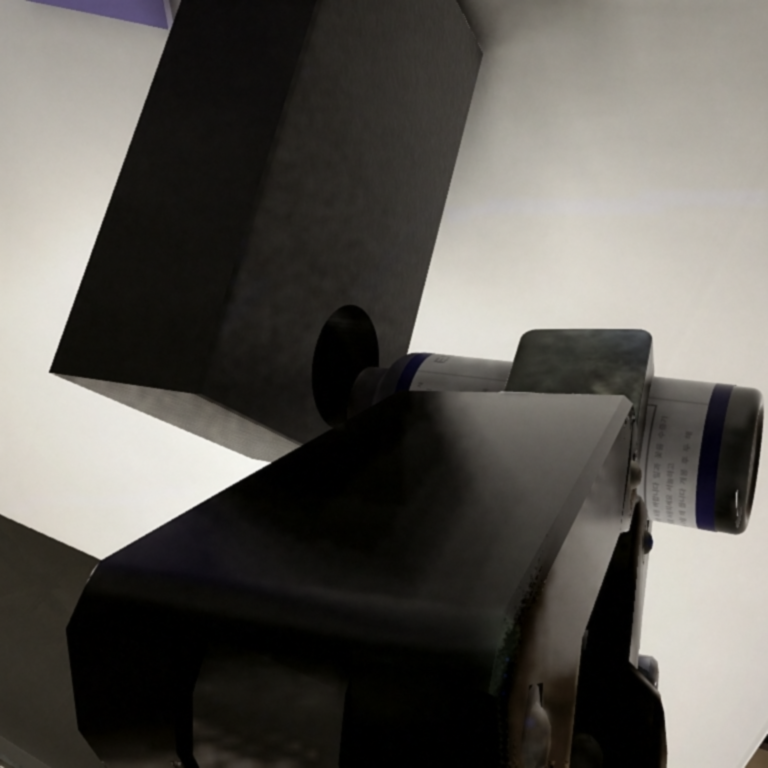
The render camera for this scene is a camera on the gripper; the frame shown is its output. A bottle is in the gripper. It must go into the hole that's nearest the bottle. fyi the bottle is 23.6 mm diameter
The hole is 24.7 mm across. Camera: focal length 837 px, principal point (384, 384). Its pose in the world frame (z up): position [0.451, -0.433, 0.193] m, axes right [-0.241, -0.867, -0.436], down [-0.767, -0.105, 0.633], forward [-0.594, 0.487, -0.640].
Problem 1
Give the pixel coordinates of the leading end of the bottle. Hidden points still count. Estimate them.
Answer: (368, 407)
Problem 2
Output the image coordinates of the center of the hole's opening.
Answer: (347, 367)
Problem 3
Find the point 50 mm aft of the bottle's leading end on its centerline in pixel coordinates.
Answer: (626, 443)
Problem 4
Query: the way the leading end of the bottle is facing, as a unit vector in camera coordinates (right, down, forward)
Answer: [-0.88, -0.11, 0.47]
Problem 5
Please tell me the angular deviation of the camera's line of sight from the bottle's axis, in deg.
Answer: 61°
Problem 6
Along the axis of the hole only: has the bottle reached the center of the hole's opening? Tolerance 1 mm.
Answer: no
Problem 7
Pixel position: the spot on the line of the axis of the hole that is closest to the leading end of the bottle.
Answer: (368, 369)
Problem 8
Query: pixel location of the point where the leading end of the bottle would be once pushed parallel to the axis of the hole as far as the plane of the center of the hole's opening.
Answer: (347, 404)
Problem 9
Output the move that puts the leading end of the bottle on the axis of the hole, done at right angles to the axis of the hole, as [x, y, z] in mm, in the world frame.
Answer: [6.4, 0.0, -3.8]
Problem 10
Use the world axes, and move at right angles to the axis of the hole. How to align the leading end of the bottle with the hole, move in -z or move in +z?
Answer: -z
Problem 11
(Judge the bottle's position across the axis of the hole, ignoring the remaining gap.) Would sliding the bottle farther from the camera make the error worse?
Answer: Yes
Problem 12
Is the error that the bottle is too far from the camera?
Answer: Yes
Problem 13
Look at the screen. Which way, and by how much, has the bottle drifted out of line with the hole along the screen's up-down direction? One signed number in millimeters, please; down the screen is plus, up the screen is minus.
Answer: +7.2 mm
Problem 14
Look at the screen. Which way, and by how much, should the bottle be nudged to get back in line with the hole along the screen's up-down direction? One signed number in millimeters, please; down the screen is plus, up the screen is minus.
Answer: -7.2 mm
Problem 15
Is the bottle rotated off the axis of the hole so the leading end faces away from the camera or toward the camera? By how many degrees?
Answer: toward, 1°
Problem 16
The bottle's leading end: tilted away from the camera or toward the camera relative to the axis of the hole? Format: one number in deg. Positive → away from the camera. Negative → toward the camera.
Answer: -1
